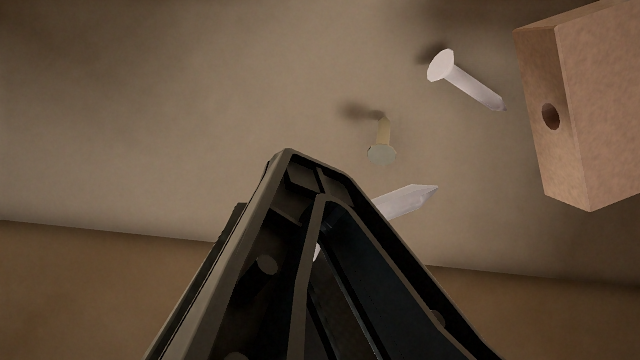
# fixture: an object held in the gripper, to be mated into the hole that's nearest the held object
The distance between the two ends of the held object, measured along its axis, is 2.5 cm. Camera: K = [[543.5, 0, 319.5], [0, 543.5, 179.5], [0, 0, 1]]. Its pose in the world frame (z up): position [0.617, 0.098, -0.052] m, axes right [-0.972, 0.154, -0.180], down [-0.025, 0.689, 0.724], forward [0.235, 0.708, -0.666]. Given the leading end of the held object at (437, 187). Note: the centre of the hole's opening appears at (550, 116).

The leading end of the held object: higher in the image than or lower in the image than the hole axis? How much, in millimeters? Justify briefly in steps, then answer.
Leading end at (437, 187), hole at (550, 116)
Gap along the axis ≈ 22.7 mm
Pushed straight in, it lands at (553, 144)
Its miss has a component of 27.2 px down in the image
Scale that way ≈ 5.68 px/mm
Offset = 27.2 / 5.68 = 4.8 mm
=> 4.8 mm lower
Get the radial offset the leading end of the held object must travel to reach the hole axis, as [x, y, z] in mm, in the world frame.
[1.0, -5.0, -1.8]
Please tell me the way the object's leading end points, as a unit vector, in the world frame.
[-0.87, -0.02, -0.50]
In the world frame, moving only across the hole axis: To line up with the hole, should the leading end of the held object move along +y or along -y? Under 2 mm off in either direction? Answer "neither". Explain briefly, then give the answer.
Move down in the image ≈ -4.8 mm, along [-0.37, 0.65, 0.66]
Move farther from the camera ≈ -2.5 mm, along [0.32, 0.76, -0.57]
y: -4.8 × 0.65 + -2.5 × 0.76 = -5.0 mm
=> -y
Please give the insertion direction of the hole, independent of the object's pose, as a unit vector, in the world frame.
[-0.87, 0.00, -0.49]
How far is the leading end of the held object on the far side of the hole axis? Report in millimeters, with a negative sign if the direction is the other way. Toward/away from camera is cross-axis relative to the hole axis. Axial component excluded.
2.5
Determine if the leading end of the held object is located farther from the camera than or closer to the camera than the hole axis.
farther
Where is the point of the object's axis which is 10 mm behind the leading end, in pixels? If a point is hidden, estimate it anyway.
(384, 208)
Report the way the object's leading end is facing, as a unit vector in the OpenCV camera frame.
[0.93, -0.35, 0.11]
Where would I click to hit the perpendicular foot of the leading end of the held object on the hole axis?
(432, 159)
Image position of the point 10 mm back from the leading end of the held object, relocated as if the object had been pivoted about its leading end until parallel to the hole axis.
(384, 207)
